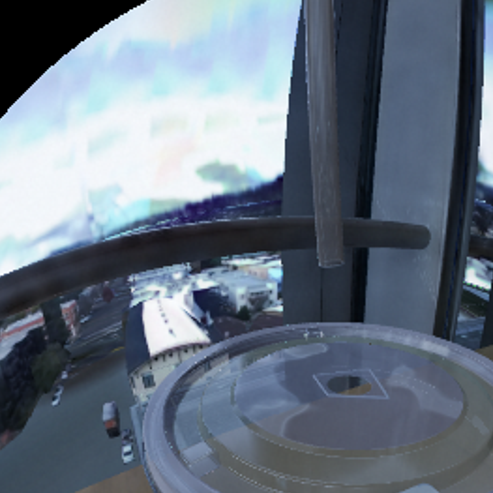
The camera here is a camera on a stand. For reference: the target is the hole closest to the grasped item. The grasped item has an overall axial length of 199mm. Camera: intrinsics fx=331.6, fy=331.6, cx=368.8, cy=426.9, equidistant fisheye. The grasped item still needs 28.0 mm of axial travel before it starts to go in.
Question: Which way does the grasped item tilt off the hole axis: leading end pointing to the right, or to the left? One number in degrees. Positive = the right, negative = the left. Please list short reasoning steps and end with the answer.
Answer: Leading end at [331, 264]
30 mm back along its center line: [323, 137]
If it were straight, that would be at [337, 140]
The difference has a component of 12.4 px to the left
At about 4.71 px/mm, that's 12.4 / 4.71 = 2.6 mm
Its upper end leans asin(2.6 / 30) = 5° that way, so its leading end points to the right
Answer: 5
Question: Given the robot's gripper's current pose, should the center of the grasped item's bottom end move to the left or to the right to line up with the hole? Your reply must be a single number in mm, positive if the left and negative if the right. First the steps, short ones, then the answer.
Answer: Leading end at [331, 264], hole at [355, 382]
Gap along the axis ≈ 28.0 mm
Pushed straight in, it lands at [329, 372]
Its miss has a component of 25.9 px to the left
Scale that way ≈ 3.94 px/mm
Offset = 25.9 / 3.94 = 6.6 mm
Answer: -6.6
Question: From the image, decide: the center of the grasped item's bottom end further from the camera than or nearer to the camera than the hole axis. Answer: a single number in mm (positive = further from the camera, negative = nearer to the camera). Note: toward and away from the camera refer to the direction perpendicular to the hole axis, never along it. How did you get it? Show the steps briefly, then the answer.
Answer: Leading end at [331, 264], hole at [355, 382]
Gap along the axis ≈ 28.0 mm
Pushed straight in, it lands at [329, 372]
Its miss has a component of 9.5 px further from the camera
Scale that way ≈ 1.69 px/mm
Offset = 9.5 / 1.69 = 5.6 mm
Answer: 5.6
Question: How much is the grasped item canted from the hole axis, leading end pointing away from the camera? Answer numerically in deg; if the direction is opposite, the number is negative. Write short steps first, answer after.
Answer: If it were straight, the grasped item would be seen about 84° from end-on
It's seen about 76° from end-on
Its upper end leans 84 - 76 = 8° nearer to the camera, so its leading end points further from the camera
Answer: 8
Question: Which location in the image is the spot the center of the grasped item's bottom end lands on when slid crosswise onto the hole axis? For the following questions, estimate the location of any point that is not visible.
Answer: [361, 267]
